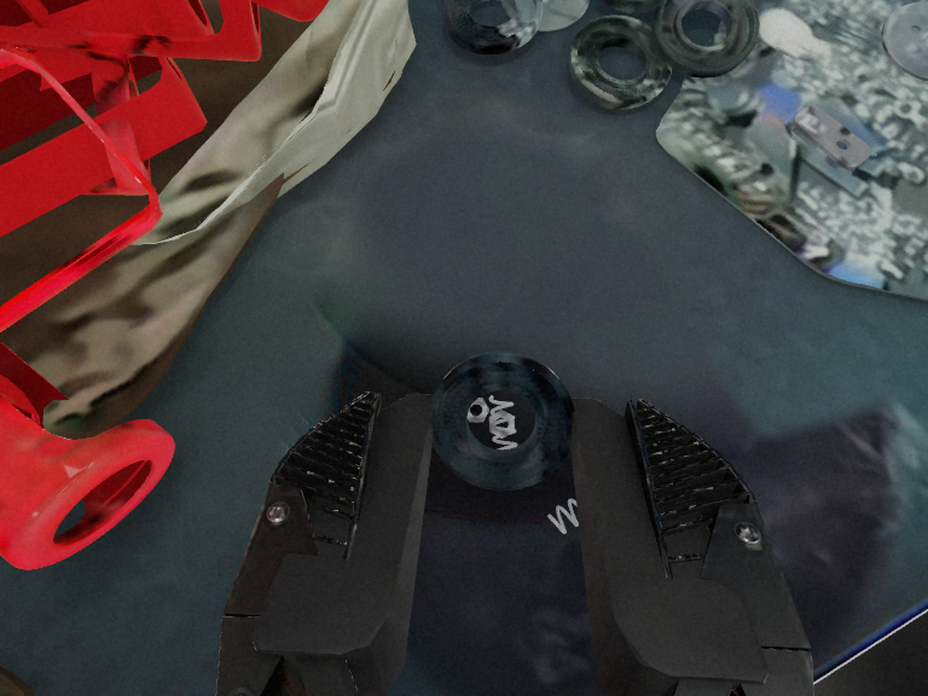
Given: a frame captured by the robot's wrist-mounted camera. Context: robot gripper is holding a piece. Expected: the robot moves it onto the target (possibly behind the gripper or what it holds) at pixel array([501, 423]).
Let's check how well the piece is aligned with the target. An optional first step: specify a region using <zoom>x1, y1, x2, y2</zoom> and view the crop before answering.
<zoom>390, 320, 580, 510</zoom>
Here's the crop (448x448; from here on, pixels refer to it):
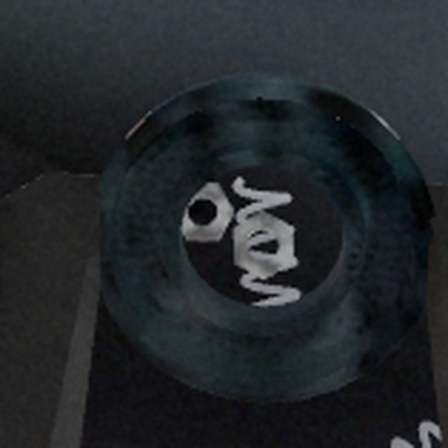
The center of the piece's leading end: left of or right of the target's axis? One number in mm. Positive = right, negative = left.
-0.4
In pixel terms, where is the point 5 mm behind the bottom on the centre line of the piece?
(261, 244)
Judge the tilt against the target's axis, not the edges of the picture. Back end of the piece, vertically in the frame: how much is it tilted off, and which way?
28°, down
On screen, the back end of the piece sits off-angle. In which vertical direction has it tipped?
Down
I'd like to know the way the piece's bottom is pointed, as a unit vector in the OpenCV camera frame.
[0.09, -0.23, 0.97]
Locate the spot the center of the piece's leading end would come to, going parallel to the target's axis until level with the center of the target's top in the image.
(259, 242)
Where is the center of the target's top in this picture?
(262, 244)
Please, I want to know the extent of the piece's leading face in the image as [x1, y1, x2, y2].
[99, 71, 428, 380]
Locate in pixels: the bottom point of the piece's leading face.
(267, 382)
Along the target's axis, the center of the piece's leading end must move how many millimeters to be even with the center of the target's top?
Hard to tell from nearly end-on: probably 8 to 27 mm. A look from the side would settle it.
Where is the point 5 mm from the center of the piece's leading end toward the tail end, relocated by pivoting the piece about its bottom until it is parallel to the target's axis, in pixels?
(263, 227)
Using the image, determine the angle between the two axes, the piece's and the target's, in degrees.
28°
